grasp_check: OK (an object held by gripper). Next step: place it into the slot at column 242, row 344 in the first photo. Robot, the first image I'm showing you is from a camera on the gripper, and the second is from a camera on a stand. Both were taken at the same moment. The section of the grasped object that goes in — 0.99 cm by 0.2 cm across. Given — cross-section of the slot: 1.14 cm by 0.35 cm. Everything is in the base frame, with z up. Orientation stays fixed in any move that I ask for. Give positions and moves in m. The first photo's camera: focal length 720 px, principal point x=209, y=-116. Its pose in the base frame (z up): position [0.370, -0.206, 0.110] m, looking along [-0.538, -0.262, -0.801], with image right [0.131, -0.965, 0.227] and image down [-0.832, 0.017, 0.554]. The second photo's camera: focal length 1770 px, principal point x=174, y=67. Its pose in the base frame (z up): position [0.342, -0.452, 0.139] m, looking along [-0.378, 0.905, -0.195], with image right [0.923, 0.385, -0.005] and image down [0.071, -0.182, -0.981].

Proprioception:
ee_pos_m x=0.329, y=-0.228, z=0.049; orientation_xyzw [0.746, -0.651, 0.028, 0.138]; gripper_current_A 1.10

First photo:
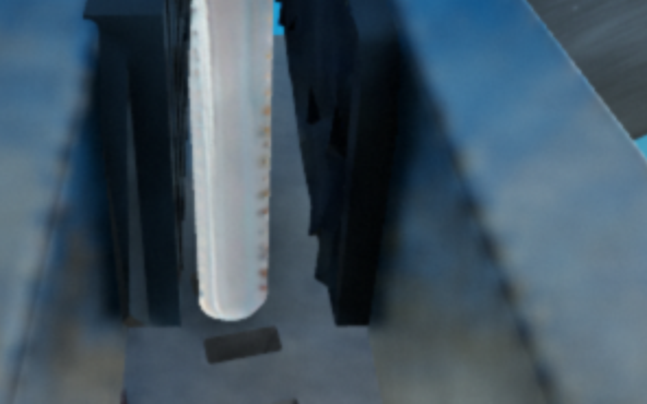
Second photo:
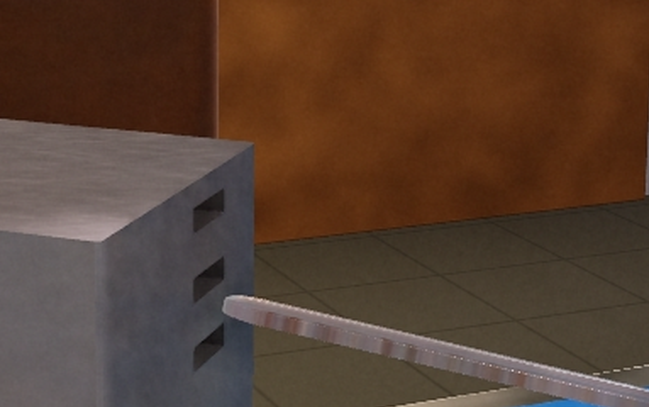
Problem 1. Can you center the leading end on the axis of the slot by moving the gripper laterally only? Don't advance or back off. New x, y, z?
x=0.329, y=-0.229, z=0.053
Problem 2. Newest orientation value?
[0.746, -0.651, 0.028, 0.138]
